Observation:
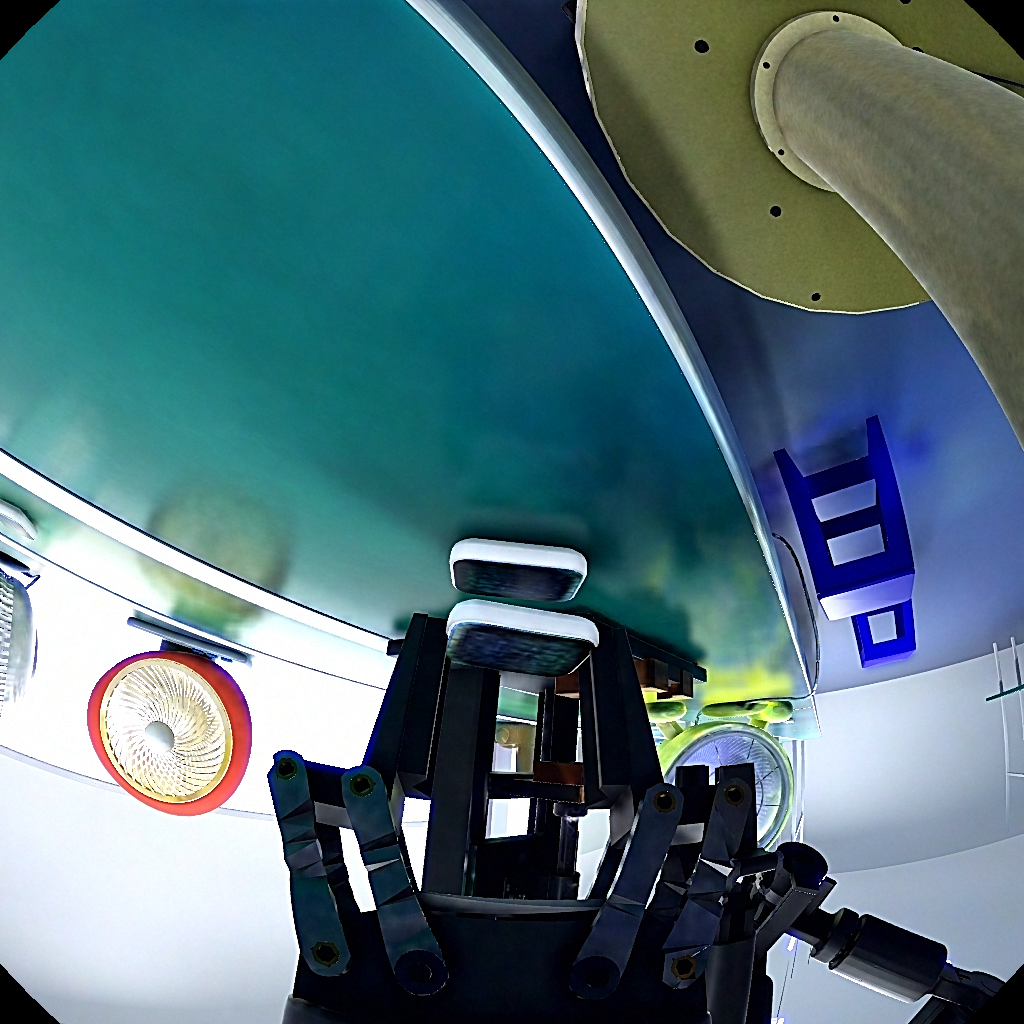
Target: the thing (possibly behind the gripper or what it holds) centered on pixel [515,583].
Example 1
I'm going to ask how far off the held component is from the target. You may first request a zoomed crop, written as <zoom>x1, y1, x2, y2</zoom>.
<zoom>400, 440, 660, 700</zoom>
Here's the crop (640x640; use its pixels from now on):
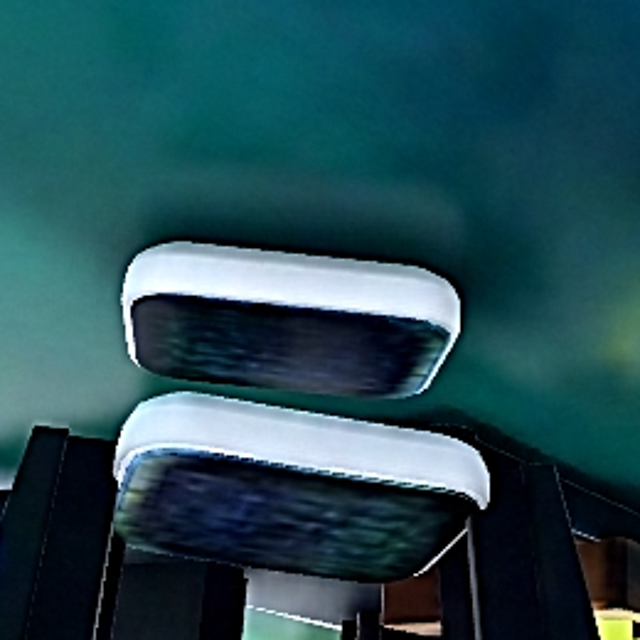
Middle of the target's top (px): [284, 354]
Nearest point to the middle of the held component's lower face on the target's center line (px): [275, 467]
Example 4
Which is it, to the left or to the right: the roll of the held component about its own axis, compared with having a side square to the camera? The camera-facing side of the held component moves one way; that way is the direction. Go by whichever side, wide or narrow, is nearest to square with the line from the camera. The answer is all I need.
Right
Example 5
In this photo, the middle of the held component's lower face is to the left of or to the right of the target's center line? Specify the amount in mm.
Right, 2 mm
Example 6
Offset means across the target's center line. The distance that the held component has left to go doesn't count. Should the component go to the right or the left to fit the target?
It should go to the left.
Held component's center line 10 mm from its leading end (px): [286, 522]
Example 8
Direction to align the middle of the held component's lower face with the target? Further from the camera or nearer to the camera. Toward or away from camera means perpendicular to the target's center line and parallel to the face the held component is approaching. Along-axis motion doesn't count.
Further
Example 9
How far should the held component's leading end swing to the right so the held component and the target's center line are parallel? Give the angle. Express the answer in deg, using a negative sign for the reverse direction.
1
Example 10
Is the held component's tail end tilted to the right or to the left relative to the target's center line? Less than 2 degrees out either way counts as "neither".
neither
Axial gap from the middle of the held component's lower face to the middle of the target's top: 17 mm
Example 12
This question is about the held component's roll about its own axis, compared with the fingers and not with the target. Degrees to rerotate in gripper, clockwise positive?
-10°
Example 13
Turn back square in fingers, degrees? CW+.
-10°
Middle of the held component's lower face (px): [291, 455]
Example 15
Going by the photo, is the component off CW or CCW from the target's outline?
It's off 9° CW.
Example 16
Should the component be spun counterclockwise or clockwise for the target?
Counterclockwise
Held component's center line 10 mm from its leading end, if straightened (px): [285, 526]
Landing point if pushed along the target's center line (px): [300, 338]
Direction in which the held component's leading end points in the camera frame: [0.06, -0.76, 0.64]
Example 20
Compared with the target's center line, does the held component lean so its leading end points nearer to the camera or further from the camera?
Further
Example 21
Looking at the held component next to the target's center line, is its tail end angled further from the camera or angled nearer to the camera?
Nearer
